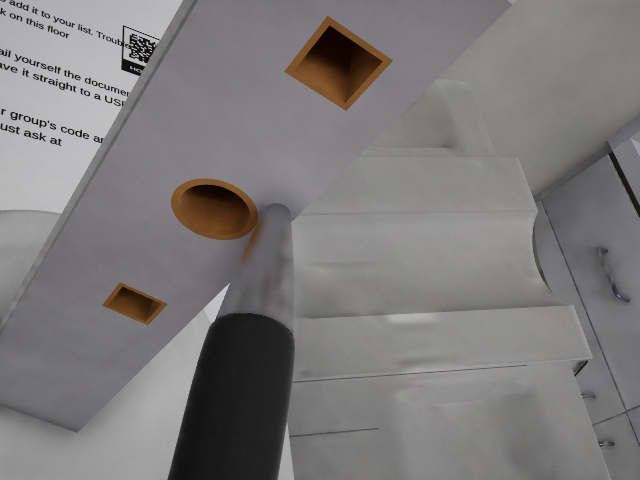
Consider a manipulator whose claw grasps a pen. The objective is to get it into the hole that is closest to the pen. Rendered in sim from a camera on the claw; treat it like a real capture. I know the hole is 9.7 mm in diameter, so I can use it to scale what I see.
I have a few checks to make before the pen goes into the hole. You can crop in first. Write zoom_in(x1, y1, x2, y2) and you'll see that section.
zoom_in(150, 120, 450, 420)
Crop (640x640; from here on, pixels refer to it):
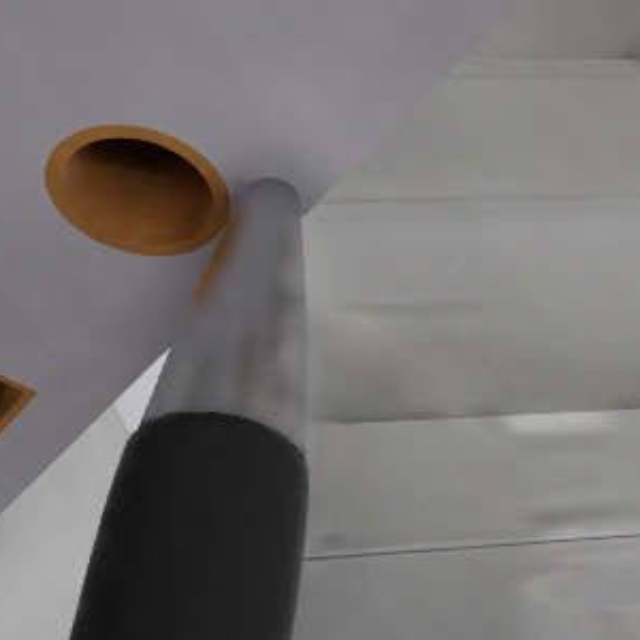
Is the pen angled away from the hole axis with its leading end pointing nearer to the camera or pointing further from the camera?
Nearer
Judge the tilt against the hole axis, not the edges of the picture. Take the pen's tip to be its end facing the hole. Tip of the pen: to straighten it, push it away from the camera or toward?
Away
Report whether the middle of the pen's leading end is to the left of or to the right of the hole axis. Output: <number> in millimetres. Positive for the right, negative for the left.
8.1
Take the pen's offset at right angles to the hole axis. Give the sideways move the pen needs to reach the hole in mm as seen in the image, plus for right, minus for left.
-8.1 mm
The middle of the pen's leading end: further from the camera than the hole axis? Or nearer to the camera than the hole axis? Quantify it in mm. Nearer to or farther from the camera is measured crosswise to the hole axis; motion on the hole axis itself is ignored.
4.5 mm nearer
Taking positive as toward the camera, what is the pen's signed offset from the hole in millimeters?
+4.5 mm
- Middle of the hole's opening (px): x=137, y=193
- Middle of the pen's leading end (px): x=272, y=195
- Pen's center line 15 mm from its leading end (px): x=229, y=405
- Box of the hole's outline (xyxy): [62, 138, 213, 244]
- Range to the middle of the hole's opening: 9.1 cm
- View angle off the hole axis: 48°
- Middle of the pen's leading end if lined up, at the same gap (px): x=132, y=209
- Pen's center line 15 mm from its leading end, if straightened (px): x=230, y=394
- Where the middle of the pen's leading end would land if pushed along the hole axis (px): x=276, y=179
